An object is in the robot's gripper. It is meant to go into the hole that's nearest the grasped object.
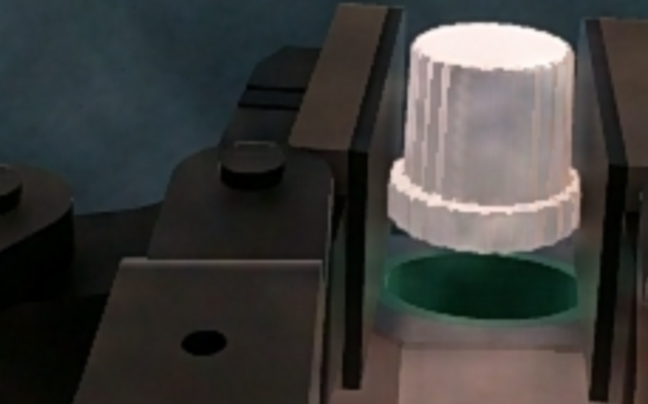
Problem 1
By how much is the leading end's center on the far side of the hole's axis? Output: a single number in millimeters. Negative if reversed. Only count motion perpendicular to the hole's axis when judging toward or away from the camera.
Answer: -5.4
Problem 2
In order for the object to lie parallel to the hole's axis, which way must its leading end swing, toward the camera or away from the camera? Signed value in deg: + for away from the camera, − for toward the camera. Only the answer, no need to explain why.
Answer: -8
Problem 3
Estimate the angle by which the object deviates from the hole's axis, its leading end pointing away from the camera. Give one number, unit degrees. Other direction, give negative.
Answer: 8
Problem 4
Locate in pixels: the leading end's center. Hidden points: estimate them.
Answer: x=484, y=214
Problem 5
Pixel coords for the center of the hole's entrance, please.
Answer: x=485, y=284
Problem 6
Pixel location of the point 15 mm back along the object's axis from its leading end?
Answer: x=492, y=69
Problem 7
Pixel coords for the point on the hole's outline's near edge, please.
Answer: x=483, y=319
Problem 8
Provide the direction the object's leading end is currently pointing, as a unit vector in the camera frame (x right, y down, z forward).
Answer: [-0.05, 0.98, 0.20]
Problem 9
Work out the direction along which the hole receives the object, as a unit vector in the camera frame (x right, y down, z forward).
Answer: [-0.07, 1.00, 0.07]
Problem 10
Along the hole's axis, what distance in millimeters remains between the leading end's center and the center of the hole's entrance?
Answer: 8.9 mm
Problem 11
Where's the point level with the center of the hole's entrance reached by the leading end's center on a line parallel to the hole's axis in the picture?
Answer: x=478, y=301
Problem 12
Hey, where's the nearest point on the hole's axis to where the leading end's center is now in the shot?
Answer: x=490, y=200
